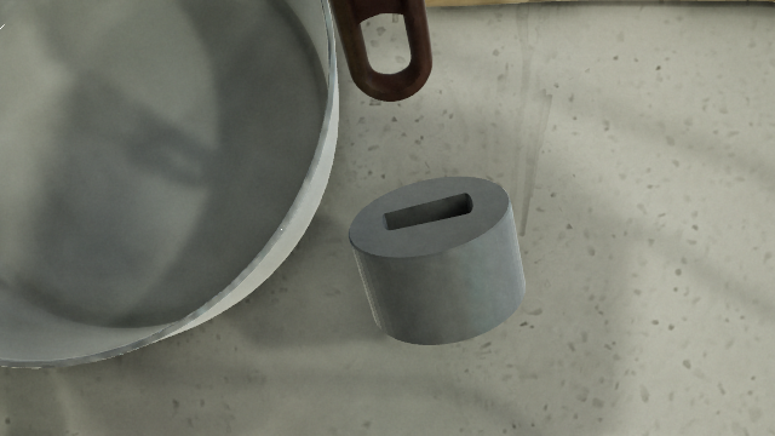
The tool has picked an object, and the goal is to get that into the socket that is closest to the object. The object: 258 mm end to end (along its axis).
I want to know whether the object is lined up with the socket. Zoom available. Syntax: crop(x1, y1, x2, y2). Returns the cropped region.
crop(290, 0, 630, 340)
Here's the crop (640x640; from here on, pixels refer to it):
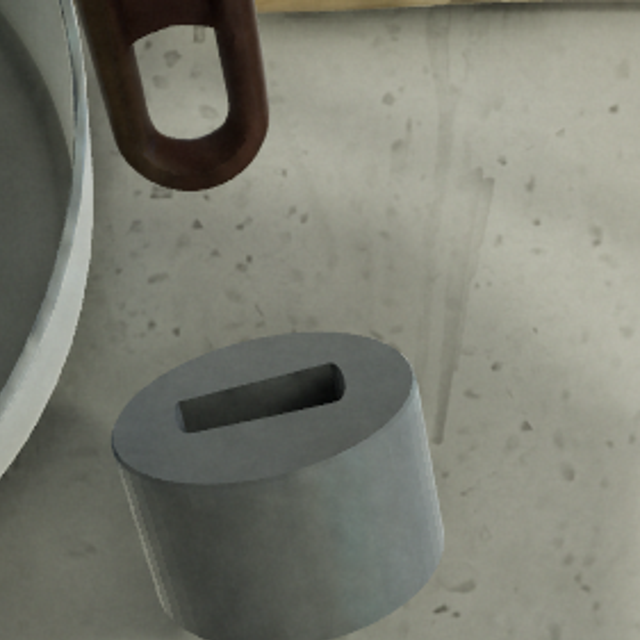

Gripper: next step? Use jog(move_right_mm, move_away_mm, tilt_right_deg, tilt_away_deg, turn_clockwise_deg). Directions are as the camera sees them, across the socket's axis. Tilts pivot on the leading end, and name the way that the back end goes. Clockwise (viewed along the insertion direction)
jog(0.2, 2.3, -2, 18, 0)
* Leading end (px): [204, 181]
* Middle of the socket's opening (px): [259, 400]
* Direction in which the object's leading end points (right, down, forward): [0.18, 0.70, 0.69]
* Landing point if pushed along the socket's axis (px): [260, 407]
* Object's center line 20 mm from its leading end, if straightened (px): [167, 32]
